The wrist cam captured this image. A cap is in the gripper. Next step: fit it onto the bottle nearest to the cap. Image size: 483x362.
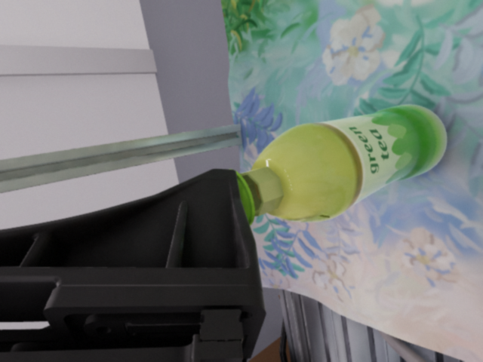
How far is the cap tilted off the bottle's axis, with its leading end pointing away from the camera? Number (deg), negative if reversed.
-5

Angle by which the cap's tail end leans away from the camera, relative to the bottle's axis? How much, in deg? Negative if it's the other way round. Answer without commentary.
5

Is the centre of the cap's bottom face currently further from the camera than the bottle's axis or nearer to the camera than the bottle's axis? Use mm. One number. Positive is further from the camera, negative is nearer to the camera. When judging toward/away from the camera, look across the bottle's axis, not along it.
-0.1

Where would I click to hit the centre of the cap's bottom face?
[236, 198]

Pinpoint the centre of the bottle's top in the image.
[247, 194]

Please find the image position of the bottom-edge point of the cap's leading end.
[246, 227]

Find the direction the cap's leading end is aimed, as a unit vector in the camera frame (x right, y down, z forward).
[0.83, -0.26, 0.50]

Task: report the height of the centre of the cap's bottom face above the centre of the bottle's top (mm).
7.6

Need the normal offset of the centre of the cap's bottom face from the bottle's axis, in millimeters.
0.1
